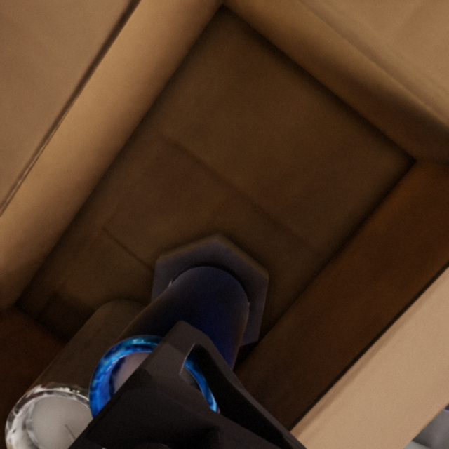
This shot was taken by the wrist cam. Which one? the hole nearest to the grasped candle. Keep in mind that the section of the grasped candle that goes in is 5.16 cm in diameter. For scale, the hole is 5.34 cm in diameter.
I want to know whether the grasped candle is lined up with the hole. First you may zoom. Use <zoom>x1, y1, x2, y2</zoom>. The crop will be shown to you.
<zoom>140, 240, 290, 390</zoom>
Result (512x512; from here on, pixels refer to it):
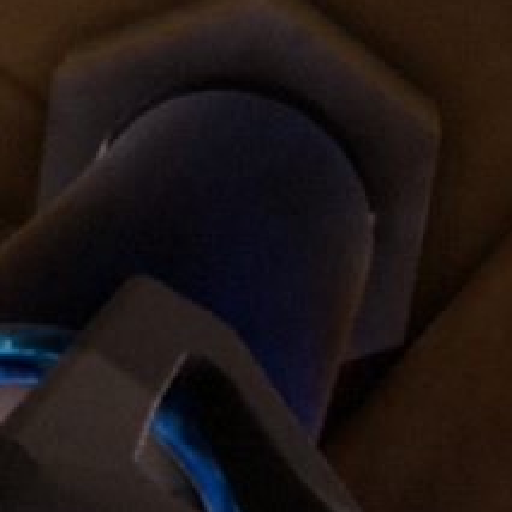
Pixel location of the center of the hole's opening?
[229, 211]
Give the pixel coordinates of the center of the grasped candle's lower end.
[231, 225]
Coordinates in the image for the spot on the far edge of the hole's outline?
[194, 337]
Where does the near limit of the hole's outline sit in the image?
[266, 79]
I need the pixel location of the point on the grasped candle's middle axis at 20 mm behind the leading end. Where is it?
[207, 266]
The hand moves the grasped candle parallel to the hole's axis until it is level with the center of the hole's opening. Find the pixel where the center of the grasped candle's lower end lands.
[236, 209]
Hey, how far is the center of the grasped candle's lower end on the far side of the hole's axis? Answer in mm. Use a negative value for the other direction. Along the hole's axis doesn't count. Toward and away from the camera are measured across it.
-0.7
